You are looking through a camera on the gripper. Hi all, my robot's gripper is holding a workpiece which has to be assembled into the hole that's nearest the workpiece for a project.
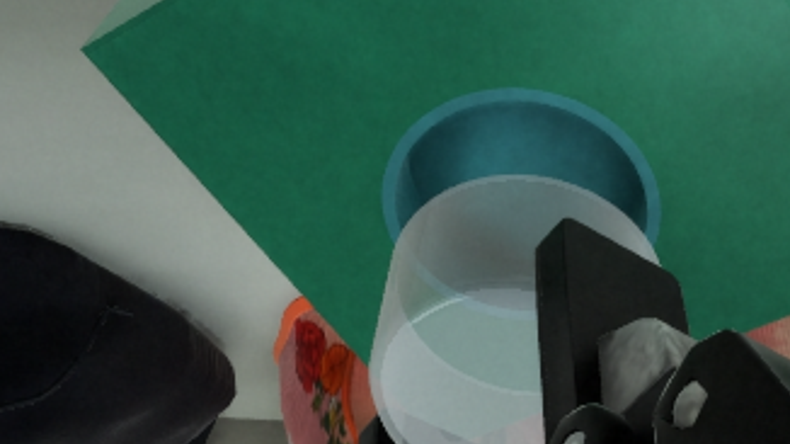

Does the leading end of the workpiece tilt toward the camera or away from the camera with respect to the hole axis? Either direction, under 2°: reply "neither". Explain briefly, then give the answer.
Leading end at [527, 292]
20 mm back along its center line: [516, 374]
If it were straight, that would be at [518, 376]
The difference has a component of 2.4 px toward the camera
At about 4.87 px/mm, that's 2.4 / 4.87 = 0.5 mm
Its back end leans asin(0.5 / 20) = 1° that way, so its leading end points away from the camera
=> neither
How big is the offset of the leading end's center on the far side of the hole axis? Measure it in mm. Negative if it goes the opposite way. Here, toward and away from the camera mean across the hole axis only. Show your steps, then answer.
Leading end at [527, 292], hole at [521, 212]
Gap along the axis ≈ 28.3 mm
Pushed straight in, it lands at [537, 193]
Its miss has a component of 20.4 px toward the camera
Scale that way ≈ 4.44 px/mm
Offset = 20.4 / 4.44 = 4.6 mm
=> -4.6
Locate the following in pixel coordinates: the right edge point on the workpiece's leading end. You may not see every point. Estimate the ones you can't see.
[666, 309]
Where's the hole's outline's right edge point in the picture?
[648, 226]
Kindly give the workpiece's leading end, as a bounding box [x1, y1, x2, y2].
[391, 173, 665, 395]
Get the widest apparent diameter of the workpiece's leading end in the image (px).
276 px
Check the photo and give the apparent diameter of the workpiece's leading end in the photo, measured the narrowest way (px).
219 px
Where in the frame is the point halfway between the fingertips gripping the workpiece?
[513, 346]
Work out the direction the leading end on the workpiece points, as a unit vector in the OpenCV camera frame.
[0.06, -0.58, 0.81]
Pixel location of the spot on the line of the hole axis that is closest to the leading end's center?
[509, 311]
